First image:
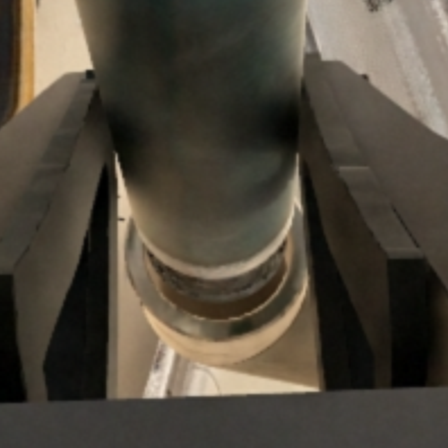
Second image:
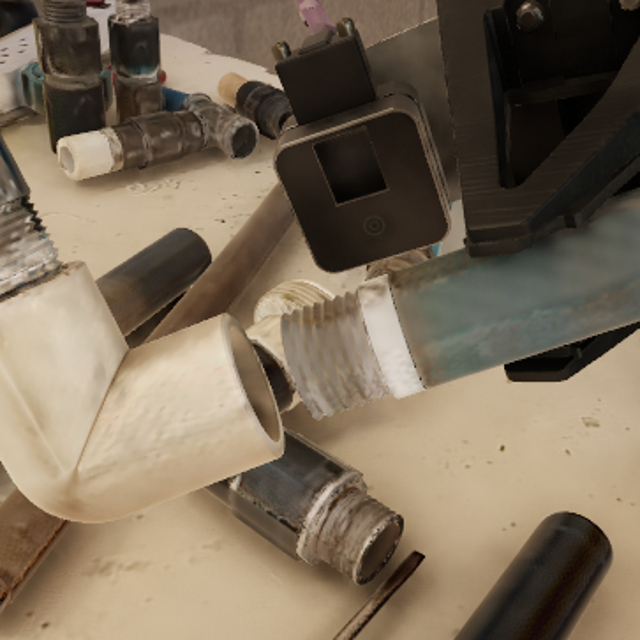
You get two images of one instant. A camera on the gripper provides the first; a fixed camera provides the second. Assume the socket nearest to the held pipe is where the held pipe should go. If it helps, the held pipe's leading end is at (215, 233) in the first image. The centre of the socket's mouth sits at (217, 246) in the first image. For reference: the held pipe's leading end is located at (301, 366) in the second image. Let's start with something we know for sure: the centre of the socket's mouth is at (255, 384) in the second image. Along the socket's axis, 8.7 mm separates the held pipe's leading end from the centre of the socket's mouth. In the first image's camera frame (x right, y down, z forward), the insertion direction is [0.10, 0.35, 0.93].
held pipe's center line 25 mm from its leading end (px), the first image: (209, 173)
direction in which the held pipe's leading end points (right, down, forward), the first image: [0.10, 0.44, 0.89]
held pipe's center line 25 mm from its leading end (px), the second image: (435, 322)
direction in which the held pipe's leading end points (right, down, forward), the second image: [-0.94, 0.31, 0.12]
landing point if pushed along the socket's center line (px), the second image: (255, 384)
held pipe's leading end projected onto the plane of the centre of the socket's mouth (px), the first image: (217, 245)
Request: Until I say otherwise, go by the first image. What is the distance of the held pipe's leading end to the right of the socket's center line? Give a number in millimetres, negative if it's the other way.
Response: 0.0
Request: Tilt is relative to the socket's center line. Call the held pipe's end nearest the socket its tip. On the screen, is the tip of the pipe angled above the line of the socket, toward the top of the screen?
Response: No
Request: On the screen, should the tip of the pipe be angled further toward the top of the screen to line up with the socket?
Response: Yes
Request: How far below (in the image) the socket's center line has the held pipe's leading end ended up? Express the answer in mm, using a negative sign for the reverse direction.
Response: -0.1
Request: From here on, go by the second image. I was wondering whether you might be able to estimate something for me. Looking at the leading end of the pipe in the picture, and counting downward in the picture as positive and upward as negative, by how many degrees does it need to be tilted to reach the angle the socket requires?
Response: +3°
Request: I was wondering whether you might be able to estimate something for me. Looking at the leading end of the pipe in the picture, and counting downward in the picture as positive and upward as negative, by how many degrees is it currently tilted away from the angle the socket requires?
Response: -3°
